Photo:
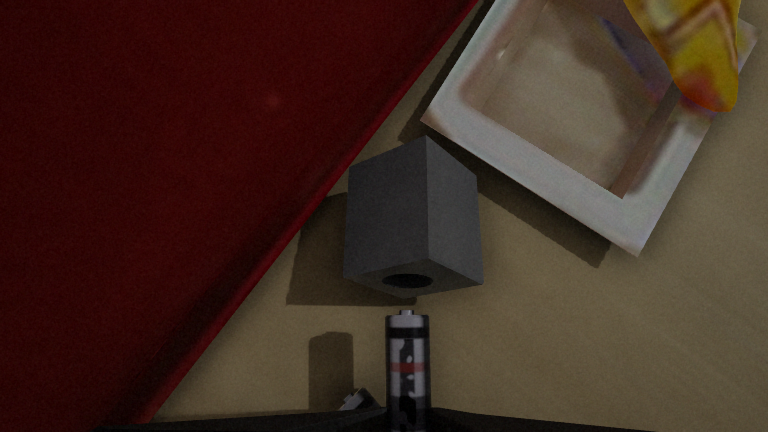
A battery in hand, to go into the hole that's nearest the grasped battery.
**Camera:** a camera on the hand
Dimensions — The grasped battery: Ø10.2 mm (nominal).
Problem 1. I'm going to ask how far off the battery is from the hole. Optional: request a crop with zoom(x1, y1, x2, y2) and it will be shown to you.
zoom(260, 152, 540, 432)
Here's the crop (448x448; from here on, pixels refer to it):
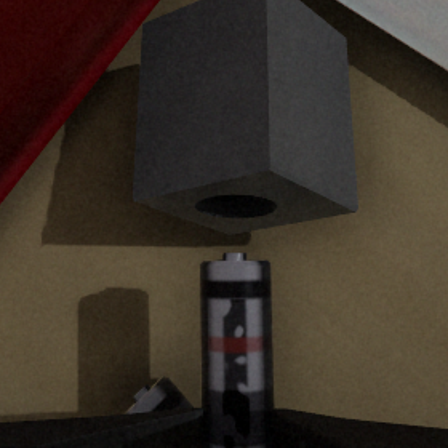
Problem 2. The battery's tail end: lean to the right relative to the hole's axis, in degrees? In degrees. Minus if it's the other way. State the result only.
1
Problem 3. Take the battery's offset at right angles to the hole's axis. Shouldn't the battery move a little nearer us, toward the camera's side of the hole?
No
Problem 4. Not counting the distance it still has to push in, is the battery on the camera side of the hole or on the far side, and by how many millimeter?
On the camera side, 3.4 mm.
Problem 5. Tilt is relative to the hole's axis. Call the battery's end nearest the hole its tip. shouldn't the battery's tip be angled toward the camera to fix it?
no
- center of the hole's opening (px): [235, 207]
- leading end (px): [234, 253]
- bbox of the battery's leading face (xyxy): [199, 251, 270, 254]
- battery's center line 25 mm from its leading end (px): [238, 436]
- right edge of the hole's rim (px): [277, 207]
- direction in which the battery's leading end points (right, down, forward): [-0.01, -0.99, 0.16]
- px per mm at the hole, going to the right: 6.6
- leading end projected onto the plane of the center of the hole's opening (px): [234, 200]
